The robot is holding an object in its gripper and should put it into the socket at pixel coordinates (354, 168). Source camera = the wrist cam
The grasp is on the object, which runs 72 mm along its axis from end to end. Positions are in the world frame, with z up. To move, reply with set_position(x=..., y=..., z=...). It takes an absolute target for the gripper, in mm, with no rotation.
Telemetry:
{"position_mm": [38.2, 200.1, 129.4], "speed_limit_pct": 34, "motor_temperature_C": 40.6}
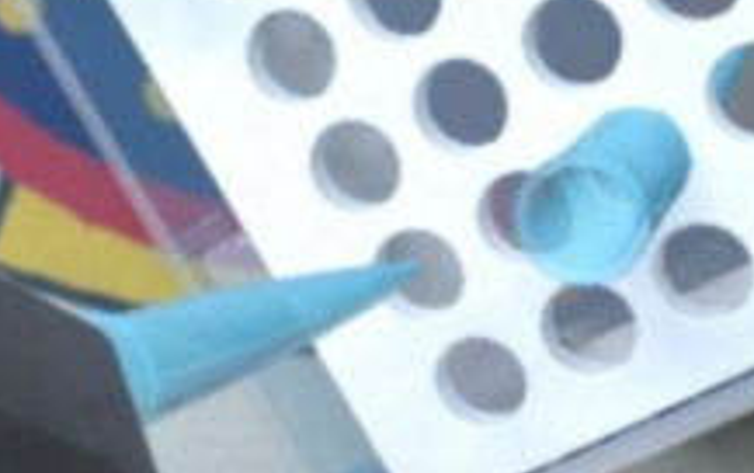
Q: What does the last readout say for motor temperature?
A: 40.6 C
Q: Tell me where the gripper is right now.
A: [38.2, 200.1, 129.4]
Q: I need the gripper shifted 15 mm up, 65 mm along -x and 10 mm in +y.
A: set_position(x=-26.8, y=210.1, z=144.4)
